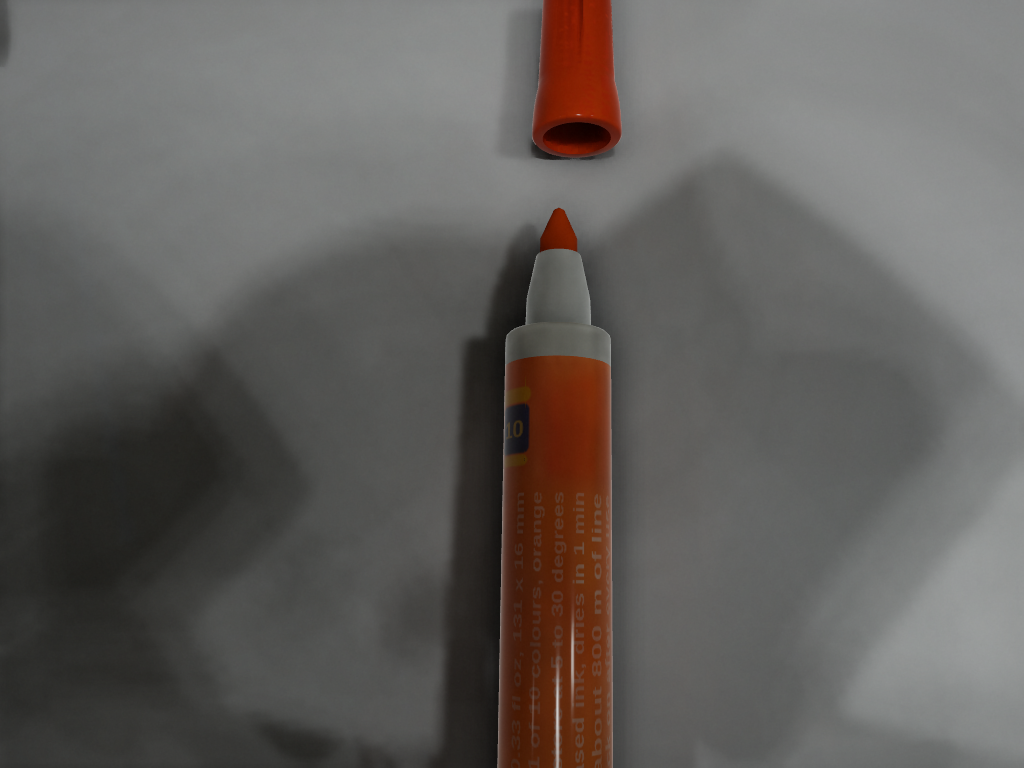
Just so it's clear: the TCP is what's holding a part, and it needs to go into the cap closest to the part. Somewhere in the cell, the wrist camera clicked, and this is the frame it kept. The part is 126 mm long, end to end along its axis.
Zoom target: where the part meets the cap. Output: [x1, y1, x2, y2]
[390, 70, 750, 430]
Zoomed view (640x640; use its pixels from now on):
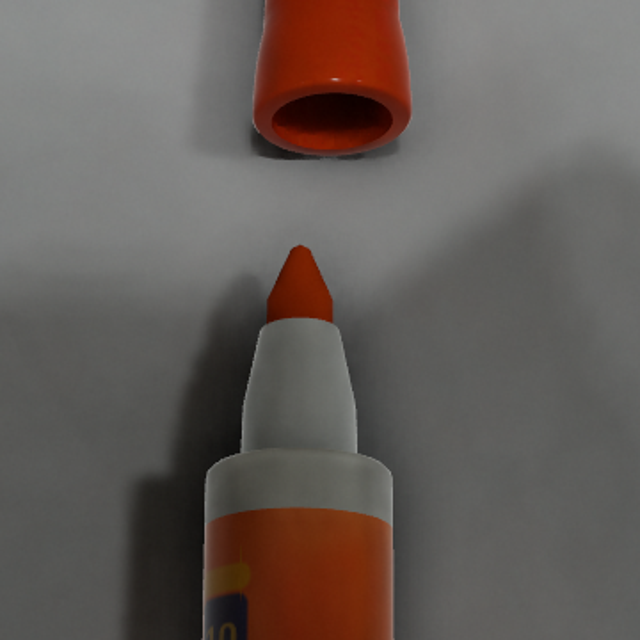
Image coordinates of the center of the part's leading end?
(300, 244)
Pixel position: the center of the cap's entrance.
(331, 122)
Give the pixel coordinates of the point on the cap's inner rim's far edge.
(331, 149)
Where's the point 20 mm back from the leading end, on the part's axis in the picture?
(298, 454)
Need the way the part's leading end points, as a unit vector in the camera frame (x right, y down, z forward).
[0.02, -0.98, 0.22]
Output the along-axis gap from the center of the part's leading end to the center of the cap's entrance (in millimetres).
11.9
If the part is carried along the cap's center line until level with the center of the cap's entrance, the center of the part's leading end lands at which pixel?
(301, 122)
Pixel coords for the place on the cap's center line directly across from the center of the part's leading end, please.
(331, 244)
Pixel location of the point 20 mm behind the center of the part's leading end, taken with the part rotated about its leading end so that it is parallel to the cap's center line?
(298, 458)
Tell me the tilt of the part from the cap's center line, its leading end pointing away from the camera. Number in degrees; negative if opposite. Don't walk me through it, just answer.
3
